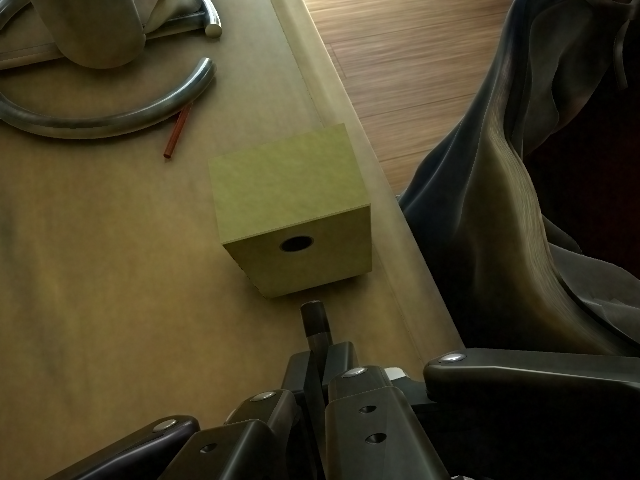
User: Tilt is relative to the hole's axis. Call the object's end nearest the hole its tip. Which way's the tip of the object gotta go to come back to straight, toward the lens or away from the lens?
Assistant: Away

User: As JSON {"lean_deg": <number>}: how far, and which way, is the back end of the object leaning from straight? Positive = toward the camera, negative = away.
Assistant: {"lean_deg": -6}

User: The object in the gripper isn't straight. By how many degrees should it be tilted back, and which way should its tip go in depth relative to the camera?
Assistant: 6°, tip away from the camera
